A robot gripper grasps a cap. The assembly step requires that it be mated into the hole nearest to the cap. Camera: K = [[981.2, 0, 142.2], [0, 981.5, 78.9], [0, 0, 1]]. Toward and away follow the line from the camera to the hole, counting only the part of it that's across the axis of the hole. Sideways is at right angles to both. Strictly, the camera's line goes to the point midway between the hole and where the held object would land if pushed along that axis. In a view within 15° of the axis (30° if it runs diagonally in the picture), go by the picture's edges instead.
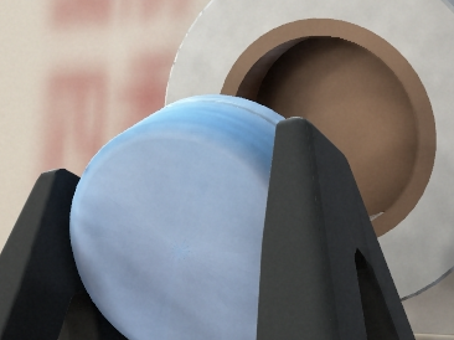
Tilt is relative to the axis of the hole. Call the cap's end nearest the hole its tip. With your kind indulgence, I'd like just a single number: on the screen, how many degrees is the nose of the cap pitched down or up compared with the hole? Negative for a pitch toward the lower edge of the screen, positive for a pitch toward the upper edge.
+9°
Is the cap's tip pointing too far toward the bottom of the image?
No
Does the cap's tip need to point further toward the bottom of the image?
Yes
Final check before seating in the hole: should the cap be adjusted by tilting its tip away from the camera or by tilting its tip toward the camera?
It should be adjusted by tilting its tip 3° toward the camera.
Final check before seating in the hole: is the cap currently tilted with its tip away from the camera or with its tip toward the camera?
It is tilted with its tip 3° away from the camera.
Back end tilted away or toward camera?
toward
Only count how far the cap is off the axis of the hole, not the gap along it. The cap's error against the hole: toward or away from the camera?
Away
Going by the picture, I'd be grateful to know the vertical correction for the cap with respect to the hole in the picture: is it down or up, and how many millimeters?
Up, 4.5 mm
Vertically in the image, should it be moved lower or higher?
Higher
